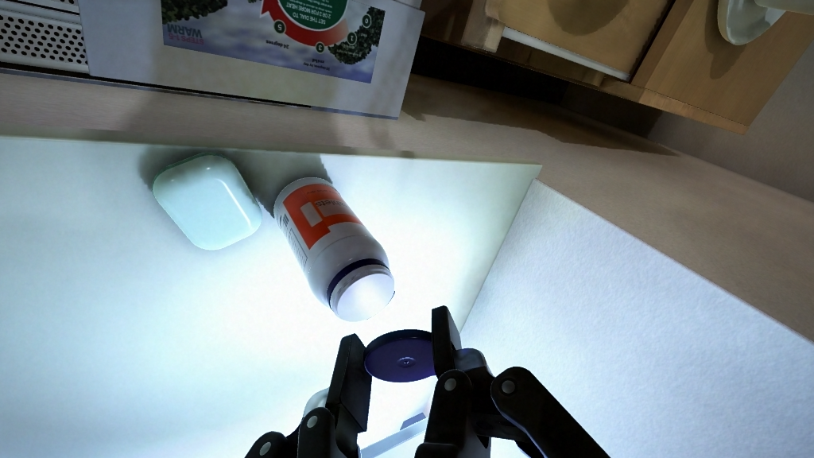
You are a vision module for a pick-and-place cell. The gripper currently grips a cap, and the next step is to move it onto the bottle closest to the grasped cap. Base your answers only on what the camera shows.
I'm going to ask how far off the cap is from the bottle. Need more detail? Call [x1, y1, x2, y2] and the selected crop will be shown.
[300, 240, 490, 430]
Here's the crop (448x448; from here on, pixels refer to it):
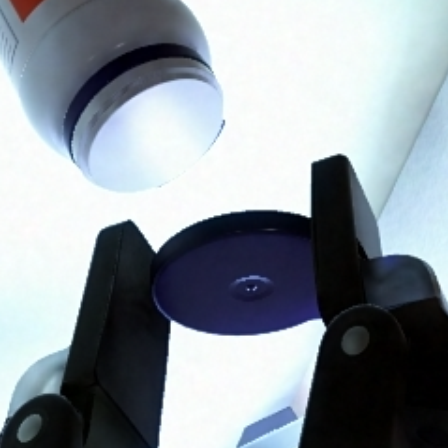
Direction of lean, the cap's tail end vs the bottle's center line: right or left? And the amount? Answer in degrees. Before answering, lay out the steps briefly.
Leading end at (252, 266)
10 mm back along its center line: (256, 315)
If it were straight, that would be at (279, 308)
The difference has a component of 23.8 px left
At about 5.48 px/mm, that's 23.8 / 5.48 = 4.3 mm
Its tail end leans asin(4.3 / 10) = 25° that way, so its leading end points right
Answer: left, 25°
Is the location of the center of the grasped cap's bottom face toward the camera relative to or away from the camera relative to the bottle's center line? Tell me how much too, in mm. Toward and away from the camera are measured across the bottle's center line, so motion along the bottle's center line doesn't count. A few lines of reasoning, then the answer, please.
Leading end at (252, 266), bottle at (159, 138)
Gap along the axis ≈ 41.8 mm
Pushed straight on, it lands at (159, 125)
Its miss has a component of 10.6 px toward the camera
Scale that way ≈ 2.67 px/mm
Offset = 10.6 / 2.67 = 4.0 mm
Answer: toward, 4.0 mm
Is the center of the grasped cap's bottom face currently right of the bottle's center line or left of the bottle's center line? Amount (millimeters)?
right, 1.6 mm
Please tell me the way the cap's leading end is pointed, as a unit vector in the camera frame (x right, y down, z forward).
[-0.07, -0.64, 0.76]
